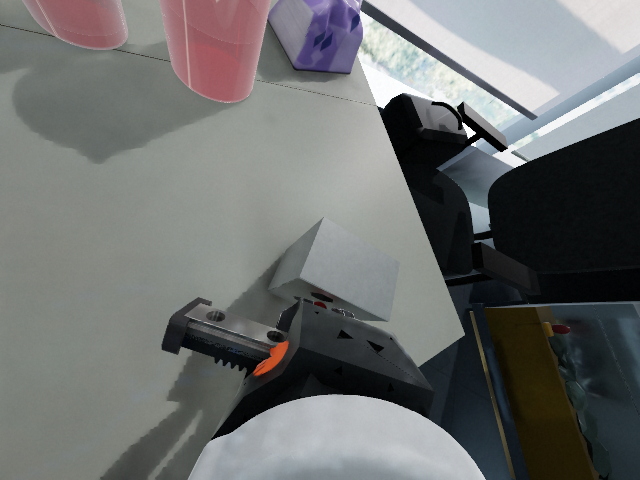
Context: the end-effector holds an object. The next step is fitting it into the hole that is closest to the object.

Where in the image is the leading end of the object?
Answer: [320, 302]

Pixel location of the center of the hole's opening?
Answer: [321, 297]

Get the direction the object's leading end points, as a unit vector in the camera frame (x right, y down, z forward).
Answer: [0.27, -0.81, 0.53]

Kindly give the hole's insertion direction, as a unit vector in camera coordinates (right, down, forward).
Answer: [0.33, -0.83, 0.45]

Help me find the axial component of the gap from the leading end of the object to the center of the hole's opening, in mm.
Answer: 2.7 mm

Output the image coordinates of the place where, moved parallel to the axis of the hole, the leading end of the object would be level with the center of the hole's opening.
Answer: [321, 298]

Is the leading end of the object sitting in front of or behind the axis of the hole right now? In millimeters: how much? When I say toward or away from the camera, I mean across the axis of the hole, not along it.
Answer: Can't tell exactly from this view: somewhere between 3.0 mm in front and 11.0 mm behind. I'd look again from closer, or from another side.

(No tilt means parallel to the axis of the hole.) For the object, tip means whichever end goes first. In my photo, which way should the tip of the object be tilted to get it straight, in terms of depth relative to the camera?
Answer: Toward the camera

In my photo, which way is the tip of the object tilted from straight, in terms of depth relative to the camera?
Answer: Away from the camera

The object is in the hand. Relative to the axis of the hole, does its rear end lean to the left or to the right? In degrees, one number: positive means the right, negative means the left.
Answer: +3

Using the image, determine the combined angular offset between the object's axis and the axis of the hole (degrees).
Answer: 6°
